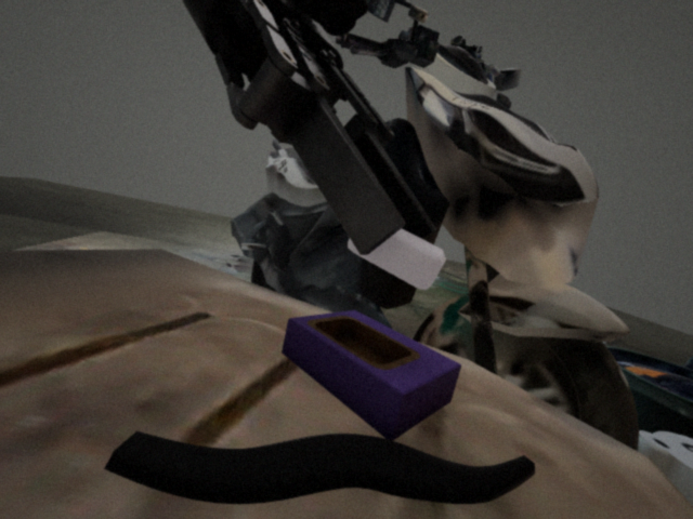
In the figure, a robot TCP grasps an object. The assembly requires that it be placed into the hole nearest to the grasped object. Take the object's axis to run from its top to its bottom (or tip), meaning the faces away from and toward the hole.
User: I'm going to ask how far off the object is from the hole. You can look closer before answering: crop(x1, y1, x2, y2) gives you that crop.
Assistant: crop(280, 200, 500, 420)
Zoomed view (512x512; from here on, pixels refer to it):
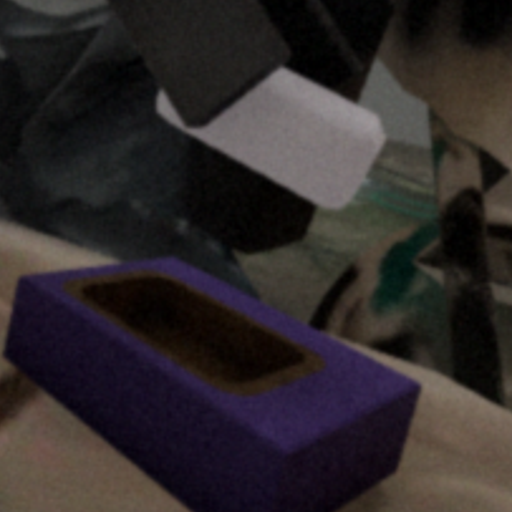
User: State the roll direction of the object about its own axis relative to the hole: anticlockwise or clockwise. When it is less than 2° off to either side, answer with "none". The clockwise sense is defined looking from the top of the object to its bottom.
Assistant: anticlockwise
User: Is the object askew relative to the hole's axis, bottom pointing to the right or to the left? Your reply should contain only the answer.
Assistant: left
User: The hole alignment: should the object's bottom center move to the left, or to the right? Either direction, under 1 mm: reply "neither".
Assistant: left
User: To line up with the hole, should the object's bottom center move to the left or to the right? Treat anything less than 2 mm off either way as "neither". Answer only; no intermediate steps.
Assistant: left
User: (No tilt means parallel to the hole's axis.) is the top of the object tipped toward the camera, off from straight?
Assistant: yes
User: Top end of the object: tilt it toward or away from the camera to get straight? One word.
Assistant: away
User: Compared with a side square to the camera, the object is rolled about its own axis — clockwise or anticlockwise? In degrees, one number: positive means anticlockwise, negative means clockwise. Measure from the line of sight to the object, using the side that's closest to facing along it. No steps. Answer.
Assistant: -8
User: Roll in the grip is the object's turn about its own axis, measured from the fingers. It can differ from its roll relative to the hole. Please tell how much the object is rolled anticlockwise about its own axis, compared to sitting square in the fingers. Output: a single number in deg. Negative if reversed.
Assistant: 15
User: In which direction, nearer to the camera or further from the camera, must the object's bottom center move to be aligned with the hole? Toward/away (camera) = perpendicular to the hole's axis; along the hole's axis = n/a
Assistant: nearer
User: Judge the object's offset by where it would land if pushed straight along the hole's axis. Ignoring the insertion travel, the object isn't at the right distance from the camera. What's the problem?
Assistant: It's too far from the camera.
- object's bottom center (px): [254, 153]
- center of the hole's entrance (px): [189, 322]
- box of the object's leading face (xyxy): [147, 101, 352, 219]
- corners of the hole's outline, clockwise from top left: [69, 288], [161, 274], [315, 358], [228, 388]
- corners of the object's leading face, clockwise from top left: [147, 114], [189, 101], [352, 189], [336, 219]
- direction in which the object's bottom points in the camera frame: [-0.40, 0.87, 0.30]
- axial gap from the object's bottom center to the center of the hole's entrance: 34 mm
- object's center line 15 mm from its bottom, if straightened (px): [272, 78]
